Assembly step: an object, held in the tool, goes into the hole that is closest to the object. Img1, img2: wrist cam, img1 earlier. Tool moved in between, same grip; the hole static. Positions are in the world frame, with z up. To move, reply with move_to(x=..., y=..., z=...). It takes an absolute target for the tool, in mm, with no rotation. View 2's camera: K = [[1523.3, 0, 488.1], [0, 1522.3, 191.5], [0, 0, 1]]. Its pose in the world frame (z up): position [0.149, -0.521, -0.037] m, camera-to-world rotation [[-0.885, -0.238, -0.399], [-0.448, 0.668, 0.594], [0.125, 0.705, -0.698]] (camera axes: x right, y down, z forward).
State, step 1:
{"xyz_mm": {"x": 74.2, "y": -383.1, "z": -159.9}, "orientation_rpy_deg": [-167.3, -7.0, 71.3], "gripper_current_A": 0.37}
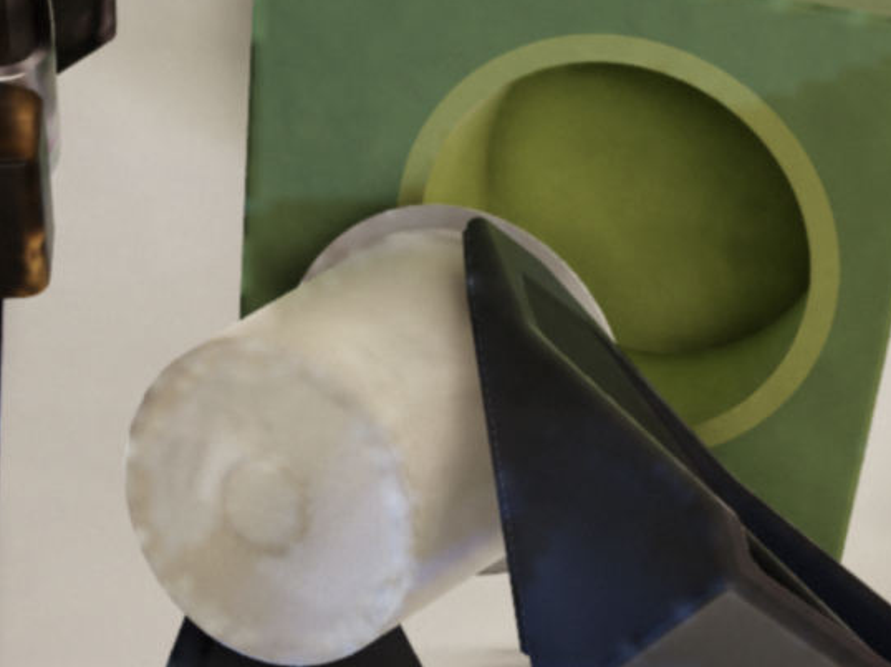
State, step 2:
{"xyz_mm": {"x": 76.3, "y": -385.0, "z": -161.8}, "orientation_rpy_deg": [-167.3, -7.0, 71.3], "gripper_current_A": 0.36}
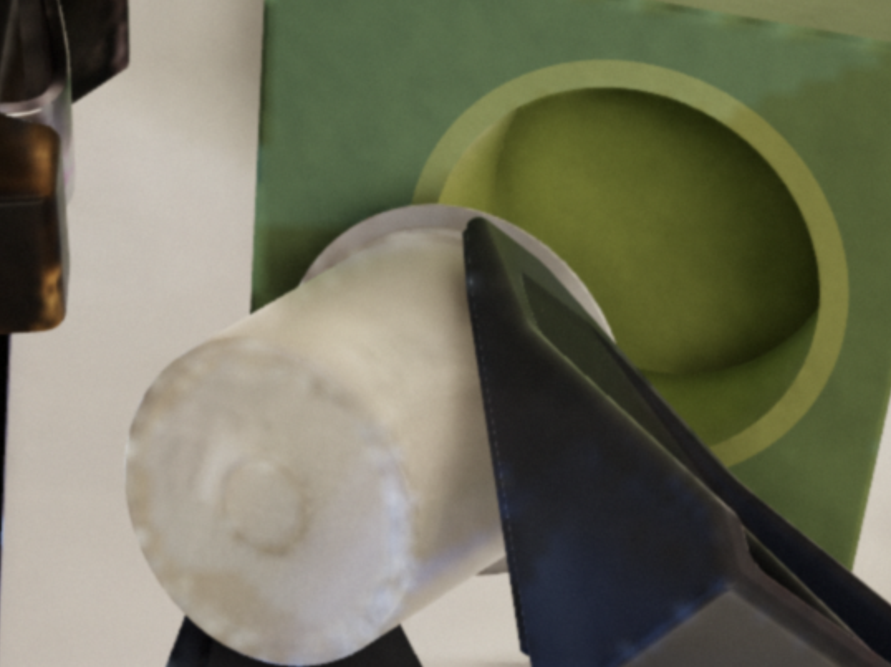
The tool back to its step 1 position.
move_to(x=74.2, y=-383.1, z=-159.9)

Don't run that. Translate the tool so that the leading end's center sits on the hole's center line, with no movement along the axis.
move_to(x=66.7, y=-409.0, z=-160.1)
